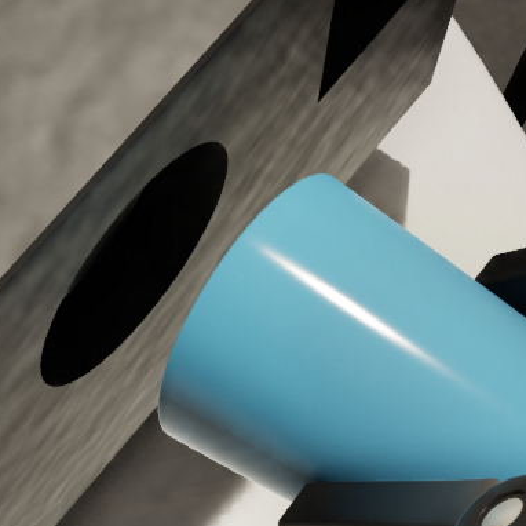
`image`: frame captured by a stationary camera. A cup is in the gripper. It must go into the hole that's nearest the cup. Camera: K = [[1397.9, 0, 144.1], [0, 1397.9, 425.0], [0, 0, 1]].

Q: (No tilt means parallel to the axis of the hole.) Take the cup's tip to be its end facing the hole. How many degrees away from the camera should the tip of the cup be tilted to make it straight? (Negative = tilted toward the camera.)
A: -6°

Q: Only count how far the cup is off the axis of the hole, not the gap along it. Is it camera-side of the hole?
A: Yes.

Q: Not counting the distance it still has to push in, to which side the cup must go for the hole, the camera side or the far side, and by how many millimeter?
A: To the far side, 5 mm.

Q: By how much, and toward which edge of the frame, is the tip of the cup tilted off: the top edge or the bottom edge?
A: 4° toward the bottom edge

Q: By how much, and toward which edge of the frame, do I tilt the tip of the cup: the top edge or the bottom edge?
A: 4° toward the top edge

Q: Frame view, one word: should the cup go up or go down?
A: down

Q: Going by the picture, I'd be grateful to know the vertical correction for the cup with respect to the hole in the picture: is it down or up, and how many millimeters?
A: Down, 5 mm
